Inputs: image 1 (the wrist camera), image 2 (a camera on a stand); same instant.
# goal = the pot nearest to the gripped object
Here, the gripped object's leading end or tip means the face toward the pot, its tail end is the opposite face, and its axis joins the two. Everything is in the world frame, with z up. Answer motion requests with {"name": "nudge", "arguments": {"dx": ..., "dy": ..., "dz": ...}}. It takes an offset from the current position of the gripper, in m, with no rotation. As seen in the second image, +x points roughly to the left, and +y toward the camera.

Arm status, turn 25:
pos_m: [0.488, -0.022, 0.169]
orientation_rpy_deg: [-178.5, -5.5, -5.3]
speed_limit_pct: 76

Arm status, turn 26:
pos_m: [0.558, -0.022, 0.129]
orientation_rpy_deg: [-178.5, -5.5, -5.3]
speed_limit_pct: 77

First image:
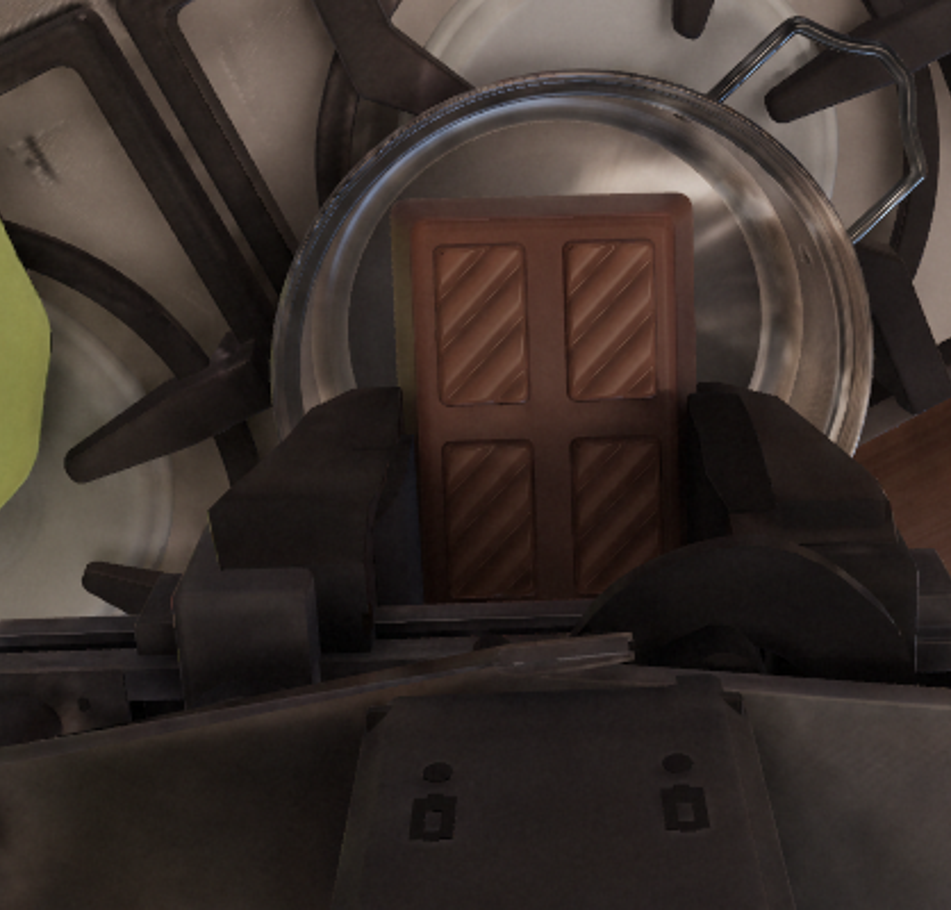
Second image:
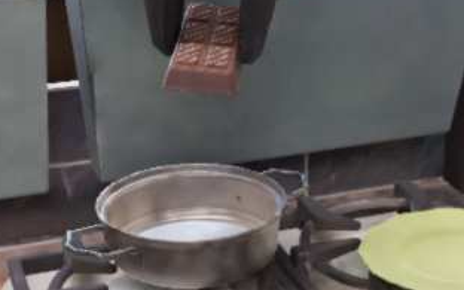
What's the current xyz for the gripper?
[0.558, -0.022, 0.129]
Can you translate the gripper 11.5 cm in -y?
{"name": "nudge", "arguments": {"dx": 0.000, "dy": -0.115, "dz": 0.000}}
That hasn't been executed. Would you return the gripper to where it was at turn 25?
{"name": "nudge", "arguments": {"dx": -0.070, "dy": 0.000, "dz": 0.040}}
